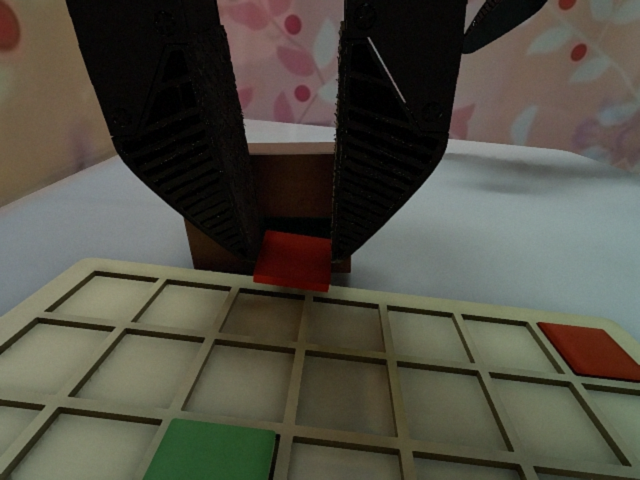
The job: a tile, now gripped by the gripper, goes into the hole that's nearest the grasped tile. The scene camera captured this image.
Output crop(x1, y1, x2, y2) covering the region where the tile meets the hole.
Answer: crop(180, 160, 360, 340)
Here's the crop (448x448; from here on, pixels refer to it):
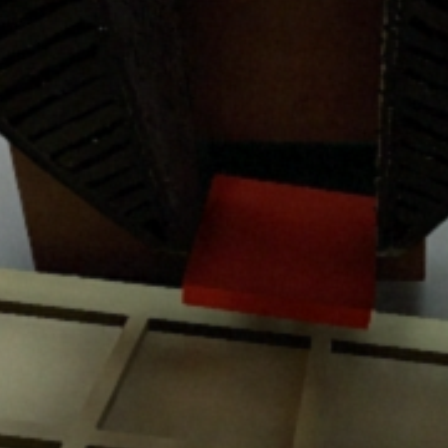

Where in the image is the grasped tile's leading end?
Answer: [295, 195]

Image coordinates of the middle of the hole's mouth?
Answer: [285, 171]

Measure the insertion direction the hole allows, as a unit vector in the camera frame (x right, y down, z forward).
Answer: [0.07, -0.44, 0.90]

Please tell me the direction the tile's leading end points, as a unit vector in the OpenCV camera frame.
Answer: [0.05, -0.59, 0.81]

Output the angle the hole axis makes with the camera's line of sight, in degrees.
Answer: 26 degrees

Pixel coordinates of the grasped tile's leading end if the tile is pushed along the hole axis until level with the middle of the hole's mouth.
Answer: [301, 174]

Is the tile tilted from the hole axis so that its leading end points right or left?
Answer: Left

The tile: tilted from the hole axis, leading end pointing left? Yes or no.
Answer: Yes

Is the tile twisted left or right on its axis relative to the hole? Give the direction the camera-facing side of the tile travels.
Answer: Right

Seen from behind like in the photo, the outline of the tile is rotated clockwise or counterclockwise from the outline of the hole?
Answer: clockwise

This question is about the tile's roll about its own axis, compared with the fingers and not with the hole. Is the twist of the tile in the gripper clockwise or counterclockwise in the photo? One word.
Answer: clockwise

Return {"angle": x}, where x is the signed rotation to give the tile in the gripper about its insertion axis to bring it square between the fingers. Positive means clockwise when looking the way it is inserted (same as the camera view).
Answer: {"angle": -10}

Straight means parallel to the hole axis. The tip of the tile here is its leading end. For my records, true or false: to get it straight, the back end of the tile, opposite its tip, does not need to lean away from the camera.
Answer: True

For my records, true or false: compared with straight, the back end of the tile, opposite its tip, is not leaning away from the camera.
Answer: False
